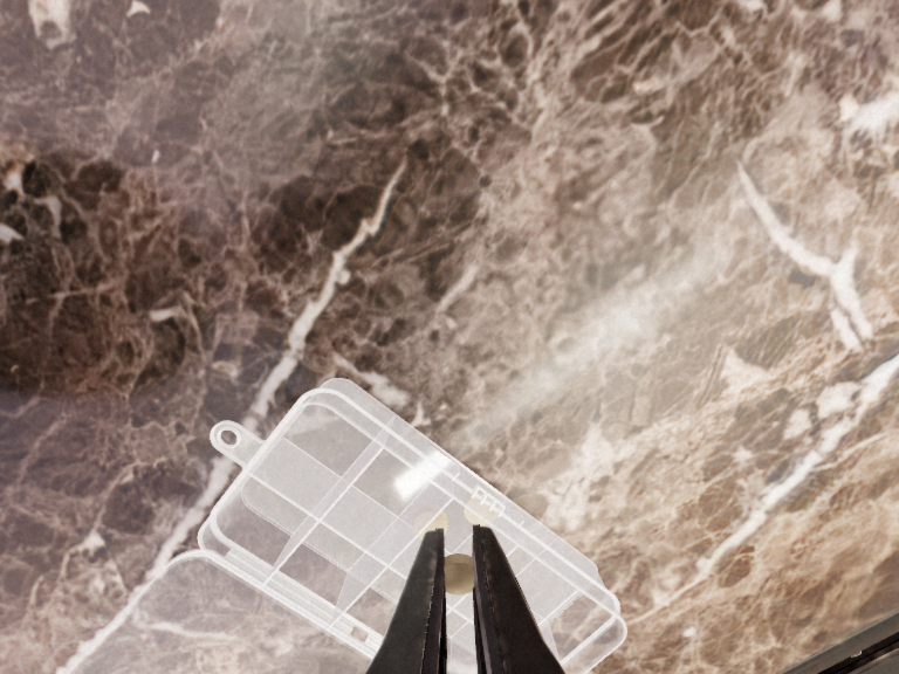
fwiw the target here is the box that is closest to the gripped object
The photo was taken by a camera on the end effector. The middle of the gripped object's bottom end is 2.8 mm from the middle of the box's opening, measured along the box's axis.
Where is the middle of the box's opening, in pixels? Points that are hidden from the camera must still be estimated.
(452, 555)
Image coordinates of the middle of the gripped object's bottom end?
(458, 564)
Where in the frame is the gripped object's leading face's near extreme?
(457, 548)
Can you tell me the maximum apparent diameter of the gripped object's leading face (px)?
41
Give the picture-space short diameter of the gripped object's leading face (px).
31
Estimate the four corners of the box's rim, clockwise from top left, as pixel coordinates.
(453, 499), (516, 544), (451, 607), (389, 566)
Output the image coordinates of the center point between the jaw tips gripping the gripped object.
(457, 547)
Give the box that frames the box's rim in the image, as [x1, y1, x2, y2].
[389, 499, 516, 607]
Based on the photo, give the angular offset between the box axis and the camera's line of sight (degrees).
46
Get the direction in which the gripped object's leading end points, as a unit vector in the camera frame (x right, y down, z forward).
[0.00, -0.29, 0.96]
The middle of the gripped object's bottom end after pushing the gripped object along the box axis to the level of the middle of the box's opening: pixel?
(457, 555)
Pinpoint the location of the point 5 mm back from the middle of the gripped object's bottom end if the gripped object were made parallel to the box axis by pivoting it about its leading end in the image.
(458, 580)
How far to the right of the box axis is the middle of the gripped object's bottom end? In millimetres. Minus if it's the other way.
1.5
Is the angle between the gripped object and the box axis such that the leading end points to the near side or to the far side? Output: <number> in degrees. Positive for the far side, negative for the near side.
-5
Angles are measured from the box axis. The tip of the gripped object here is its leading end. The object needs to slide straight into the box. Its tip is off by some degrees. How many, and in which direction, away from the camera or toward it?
5 degrees, toward the camera.
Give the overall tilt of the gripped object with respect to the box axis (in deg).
5
